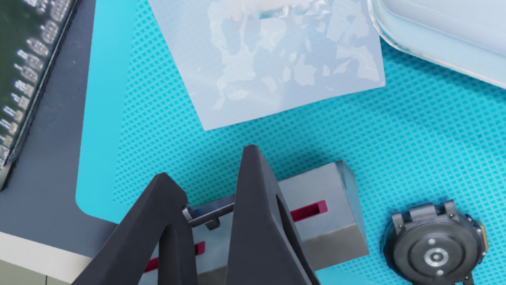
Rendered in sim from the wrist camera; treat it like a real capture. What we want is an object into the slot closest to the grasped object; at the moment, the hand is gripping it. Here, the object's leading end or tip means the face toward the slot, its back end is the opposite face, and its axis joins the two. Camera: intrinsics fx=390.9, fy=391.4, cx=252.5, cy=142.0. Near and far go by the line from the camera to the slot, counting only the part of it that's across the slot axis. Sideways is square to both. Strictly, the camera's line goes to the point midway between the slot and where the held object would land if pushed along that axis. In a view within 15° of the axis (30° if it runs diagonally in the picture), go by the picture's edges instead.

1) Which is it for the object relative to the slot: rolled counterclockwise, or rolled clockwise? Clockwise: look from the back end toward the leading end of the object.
counterclockwise
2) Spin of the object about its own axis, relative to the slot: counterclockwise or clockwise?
counterclockwise
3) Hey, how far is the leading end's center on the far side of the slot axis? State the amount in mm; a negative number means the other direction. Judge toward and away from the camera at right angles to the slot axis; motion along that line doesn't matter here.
-8.7
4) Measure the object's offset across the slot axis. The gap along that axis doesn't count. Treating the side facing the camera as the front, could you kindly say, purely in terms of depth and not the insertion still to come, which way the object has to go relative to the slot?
Toward the back
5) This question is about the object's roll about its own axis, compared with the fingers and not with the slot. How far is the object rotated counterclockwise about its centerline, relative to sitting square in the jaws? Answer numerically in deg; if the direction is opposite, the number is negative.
7
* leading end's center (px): (238, 217)
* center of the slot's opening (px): (283, 219)
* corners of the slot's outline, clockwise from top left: (249, 226), (317, 203), (320, 212), (250, 236)
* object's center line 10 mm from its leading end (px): (223, 197)
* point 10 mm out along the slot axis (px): (273, 202)
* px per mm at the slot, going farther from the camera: 2.0
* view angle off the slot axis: 43°
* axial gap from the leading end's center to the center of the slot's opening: 21.8 mm
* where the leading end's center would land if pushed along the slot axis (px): (264, 255)
